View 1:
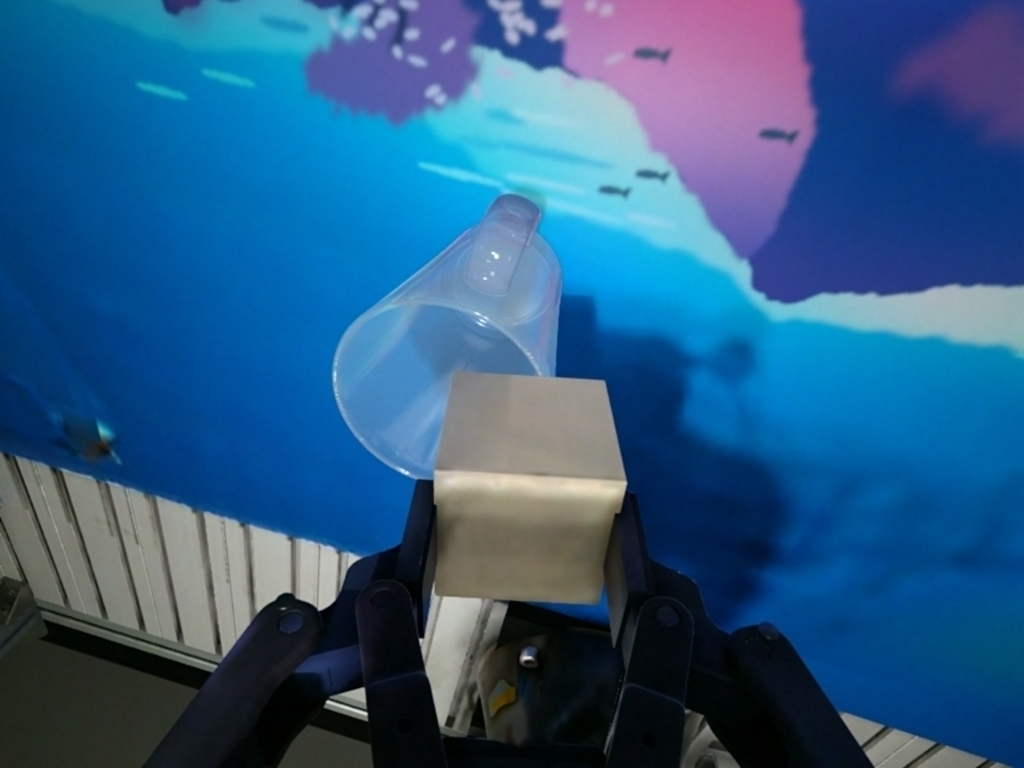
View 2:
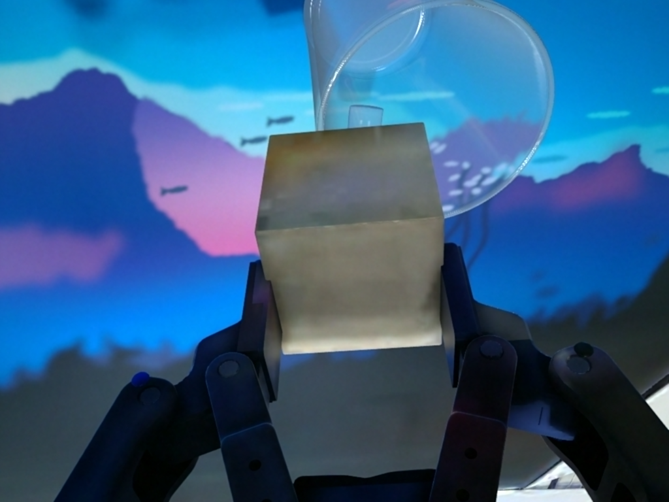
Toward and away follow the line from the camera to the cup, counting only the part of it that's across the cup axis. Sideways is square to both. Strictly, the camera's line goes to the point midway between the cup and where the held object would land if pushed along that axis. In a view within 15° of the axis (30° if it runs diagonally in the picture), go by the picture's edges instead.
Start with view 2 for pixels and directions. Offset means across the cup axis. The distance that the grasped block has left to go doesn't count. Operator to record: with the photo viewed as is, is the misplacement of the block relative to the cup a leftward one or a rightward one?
Leftward
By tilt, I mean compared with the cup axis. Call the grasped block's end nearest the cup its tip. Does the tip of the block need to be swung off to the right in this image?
No.
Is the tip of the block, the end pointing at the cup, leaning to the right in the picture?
Yes
